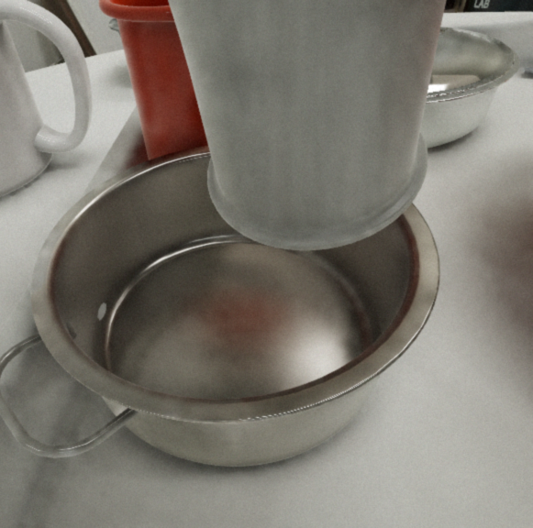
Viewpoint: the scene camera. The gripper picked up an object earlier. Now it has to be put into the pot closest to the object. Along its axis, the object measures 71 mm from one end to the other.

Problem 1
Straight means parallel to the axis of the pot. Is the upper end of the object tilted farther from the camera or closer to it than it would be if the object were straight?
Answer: closer
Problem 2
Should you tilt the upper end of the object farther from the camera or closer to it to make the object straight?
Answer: farther
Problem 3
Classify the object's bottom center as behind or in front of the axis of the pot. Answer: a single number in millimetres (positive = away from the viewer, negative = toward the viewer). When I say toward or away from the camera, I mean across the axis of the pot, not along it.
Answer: 4.6
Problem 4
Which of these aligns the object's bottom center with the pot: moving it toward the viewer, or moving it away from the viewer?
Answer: toward
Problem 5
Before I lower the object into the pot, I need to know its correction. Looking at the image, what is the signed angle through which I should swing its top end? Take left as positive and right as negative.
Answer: -6.3°
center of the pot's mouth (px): (219, 235)
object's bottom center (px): (308, 167)
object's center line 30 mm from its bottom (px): (303, 41)
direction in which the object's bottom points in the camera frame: [0.29, 0.51, 0.81]
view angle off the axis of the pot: 50.2°
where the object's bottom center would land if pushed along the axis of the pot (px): (304, 221)
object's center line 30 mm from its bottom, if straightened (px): (319, 18)
